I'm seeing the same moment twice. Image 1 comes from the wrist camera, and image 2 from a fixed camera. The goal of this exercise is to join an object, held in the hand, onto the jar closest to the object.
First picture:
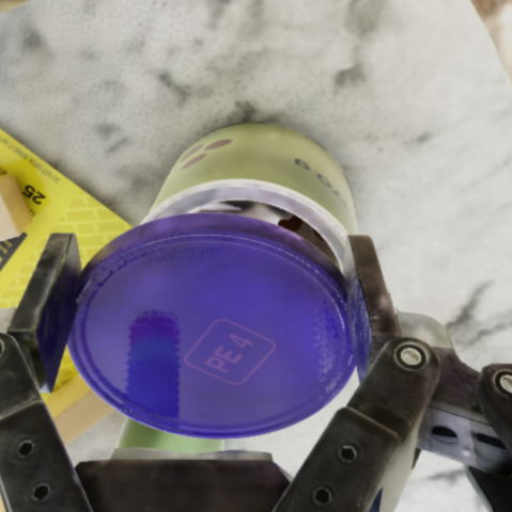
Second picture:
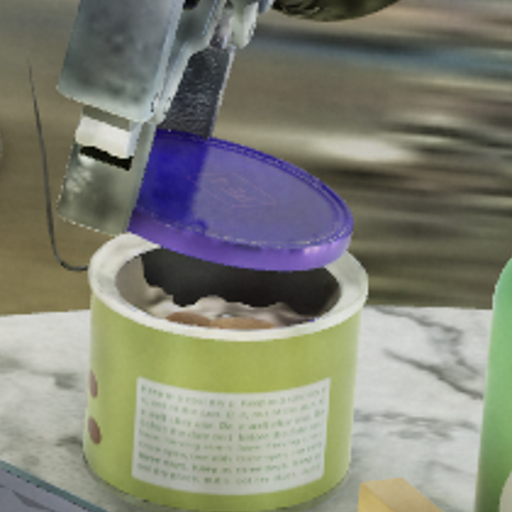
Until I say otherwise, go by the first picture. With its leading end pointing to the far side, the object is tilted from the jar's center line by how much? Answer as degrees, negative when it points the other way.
-10
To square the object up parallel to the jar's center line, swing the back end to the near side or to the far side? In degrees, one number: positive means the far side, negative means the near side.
-10
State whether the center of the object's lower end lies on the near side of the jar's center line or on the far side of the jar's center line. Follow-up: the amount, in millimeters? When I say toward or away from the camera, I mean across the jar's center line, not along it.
near side, 4 mm
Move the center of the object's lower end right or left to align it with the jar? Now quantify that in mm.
right, 7 mm
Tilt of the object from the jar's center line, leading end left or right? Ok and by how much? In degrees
left, 7 degrees
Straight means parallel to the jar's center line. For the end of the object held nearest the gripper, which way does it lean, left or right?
right
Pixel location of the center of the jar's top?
(241, 298)
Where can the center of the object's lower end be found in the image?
(213, 326)
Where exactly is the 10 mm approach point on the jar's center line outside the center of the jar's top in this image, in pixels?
(238, 316)
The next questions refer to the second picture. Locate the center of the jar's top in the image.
(228, 272)
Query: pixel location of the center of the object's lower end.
(210, 208)
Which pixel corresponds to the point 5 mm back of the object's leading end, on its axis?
(214, 193)
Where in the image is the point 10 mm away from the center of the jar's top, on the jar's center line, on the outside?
(230, 242)
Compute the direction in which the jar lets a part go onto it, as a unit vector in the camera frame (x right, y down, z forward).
[-0.05, 0.91, 0.41]
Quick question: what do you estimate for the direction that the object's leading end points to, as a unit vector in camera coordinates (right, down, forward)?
[-0.25, 0.90, 0.36]
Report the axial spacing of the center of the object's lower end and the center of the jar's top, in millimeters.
23 mm
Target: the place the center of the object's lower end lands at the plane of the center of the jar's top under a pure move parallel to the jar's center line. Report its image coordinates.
(206, 277)
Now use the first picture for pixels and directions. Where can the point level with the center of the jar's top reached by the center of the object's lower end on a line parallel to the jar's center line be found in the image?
(223, 283)
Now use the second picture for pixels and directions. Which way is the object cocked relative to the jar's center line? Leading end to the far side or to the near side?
near side
